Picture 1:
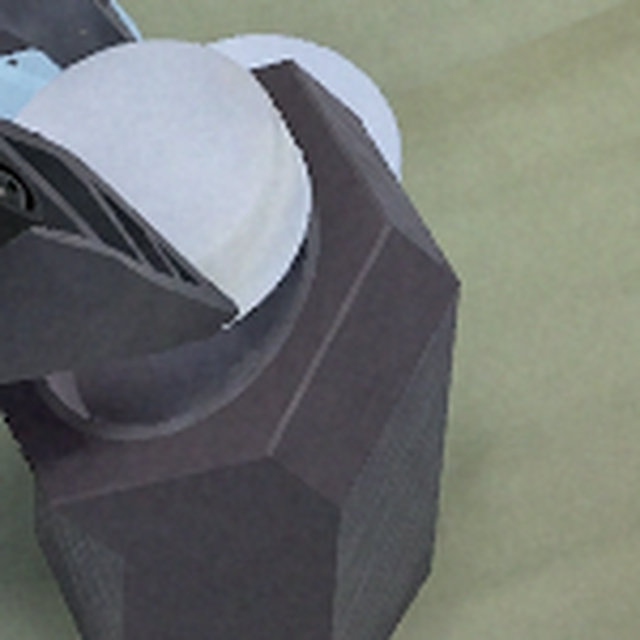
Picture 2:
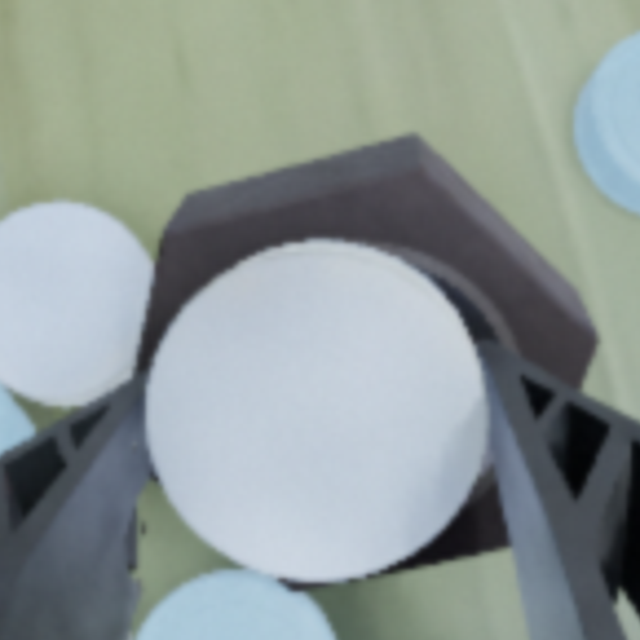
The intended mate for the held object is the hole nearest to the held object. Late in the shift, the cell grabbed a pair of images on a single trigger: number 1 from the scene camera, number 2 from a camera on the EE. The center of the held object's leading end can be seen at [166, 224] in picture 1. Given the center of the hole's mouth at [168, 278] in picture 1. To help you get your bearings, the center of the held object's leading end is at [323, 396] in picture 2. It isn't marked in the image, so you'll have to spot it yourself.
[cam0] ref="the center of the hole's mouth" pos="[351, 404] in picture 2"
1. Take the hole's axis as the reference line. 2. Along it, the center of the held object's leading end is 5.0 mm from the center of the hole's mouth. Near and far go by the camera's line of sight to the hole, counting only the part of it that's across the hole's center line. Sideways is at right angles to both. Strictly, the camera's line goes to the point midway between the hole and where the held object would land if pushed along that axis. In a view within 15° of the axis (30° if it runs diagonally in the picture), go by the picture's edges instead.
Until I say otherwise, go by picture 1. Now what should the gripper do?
Swing the held object's rear end 13° toward the bottom of the picture and 7° to the far side, pivoting on its leading end. Move the held object 4 mm toward the bottom of the picture. Then push it straight in.
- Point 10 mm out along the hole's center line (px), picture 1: [117, 238]
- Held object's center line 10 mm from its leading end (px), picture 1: [136, 173]
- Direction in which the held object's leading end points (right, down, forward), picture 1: [0.30, 0.55, 0.78]
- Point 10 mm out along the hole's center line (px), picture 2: [347, 450]
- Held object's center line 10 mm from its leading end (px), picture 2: [314, 419]
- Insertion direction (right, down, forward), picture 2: [0.10, -0.22, 0.97]
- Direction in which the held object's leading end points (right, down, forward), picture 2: [0.12, 0.04, 0.99]
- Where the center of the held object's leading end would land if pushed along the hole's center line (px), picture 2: [326, 375]
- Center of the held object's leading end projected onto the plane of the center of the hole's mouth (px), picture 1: [191, 244]

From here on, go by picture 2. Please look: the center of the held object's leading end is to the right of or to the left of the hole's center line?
Left

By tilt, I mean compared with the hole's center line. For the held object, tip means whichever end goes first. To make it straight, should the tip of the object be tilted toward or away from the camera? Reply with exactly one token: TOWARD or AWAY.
TOWARD

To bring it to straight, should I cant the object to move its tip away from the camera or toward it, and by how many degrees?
Tip toward the camera, 15°
